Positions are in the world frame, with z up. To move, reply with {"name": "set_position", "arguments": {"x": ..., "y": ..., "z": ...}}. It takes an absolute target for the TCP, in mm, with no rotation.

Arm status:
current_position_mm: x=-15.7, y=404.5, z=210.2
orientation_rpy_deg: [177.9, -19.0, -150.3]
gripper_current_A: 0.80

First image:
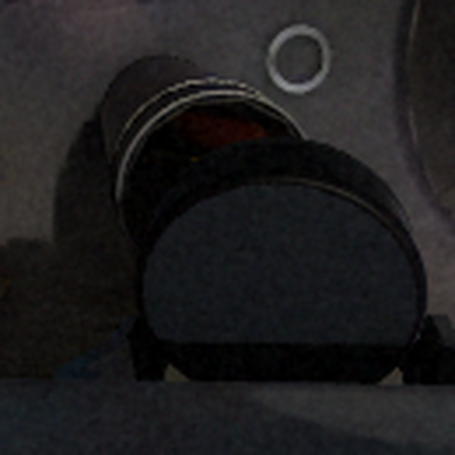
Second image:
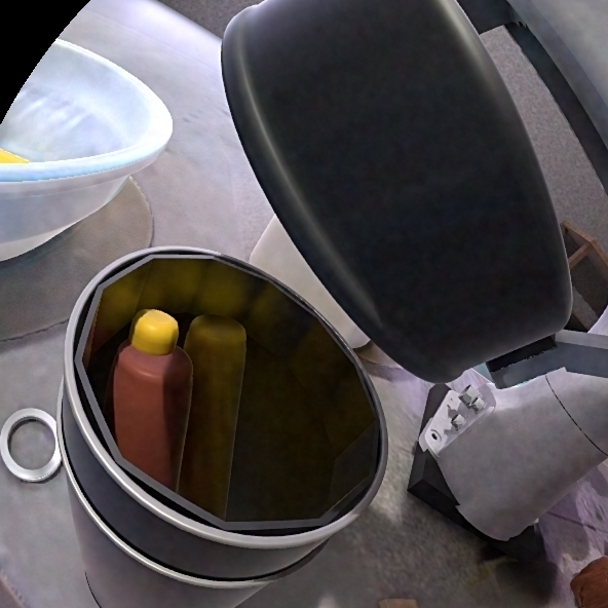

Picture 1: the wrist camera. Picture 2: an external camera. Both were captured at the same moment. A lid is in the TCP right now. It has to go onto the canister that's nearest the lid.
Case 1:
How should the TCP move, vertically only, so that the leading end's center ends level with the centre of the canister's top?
{"name": "set_position", "arguments": {"x": -15.7, "y": 404.5, "z": 167.9}}

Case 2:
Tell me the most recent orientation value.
[177.9, -19.0, -150.3]
